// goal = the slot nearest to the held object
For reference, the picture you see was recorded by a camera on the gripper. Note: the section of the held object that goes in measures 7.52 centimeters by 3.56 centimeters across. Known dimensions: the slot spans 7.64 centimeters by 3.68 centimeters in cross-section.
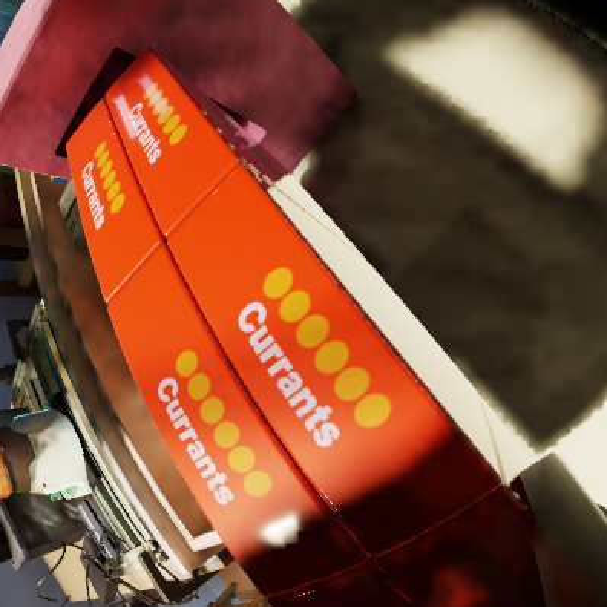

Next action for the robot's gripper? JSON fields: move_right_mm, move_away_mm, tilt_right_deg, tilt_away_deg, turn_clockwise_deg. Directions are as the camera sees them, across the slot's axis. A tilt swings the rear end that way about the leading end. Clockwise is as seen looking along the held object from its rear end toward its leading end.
{"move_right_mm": -0.7, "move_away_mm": 0.5, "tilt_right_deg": 4, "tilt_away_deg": 4, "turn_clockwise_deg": -9}
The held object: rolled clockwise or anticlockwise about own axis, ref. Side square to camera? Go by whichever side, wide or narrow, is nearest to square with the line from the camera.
anticlockwise
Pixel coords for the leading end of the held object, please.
(190, 154)
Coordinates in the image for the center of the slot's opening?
(175, 138)
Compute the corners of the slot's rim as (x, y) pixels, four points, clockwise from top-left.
(115, 45), (267, 131), (215, 198), (54, 154)
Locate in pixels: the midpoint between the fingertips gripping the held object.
(457, 567)
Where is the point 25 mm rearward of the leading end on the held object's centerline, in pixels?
(222, 202)
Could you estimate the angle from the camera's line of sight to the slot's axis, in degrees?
41.9
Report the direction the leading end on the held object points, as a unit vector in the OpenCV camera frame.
[-0.54, -0.68, 0.49]
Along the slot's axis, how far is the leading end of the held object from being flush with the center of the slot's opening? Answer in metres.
0.011 m
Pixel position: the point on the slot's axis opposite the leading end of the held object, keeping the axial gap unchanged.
(189, 156)
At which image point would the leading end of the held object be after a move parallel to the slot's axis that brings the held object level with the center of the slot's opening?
(176, 136)
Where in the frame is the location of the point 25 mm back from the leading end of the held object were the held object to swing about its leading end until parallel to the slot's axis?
(229, 202)
